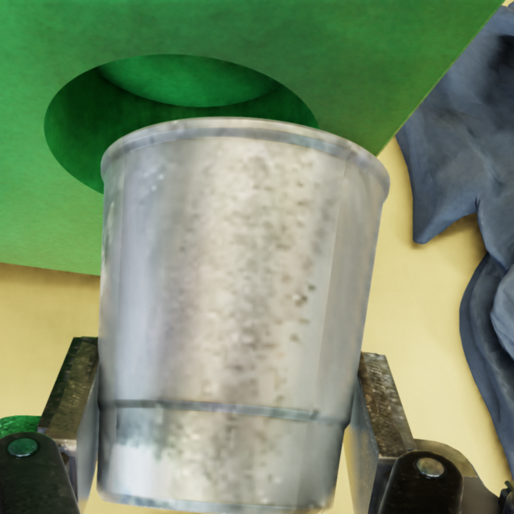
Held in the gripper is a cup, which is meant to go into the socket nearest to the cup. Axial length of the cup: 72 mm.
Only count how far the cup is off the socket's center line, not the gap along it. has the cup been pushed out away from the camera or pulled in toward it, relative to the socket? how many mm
pulled in toward the camera, 10.0 mm

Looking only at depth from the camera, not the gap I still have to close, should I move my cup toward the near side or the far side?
Toward the far side.

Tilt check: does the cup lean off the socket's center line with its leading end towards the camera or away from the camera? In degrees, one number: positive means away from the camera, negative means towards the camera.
-10

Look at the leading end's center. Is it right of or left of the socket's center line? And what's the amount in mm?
Right, 14.8 mm

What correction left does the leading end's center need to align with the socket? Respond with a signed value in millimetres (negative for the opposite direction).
14.8

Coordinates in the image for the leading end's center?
x=244, y=179

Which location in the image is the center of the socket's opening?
x=183, y=146

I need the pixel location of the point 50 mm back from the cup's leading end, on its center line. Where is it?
x=227, y=402

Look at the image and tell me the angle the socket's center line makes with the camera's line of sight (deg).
57°

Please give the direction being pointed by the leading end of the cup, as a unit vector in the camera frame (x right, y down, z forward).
[0.07, -0.96, 0.26]

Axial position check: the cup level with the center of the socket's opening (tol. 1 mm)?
No

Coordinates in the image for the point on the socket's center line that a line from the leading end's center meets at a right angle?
x=179, y=197

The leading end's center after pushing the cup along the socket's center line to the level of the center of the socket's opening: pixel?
x=246, y=127

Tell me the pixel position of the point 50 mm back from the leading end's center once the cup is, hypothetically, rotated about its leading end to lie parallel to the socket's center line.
x=237, y=395
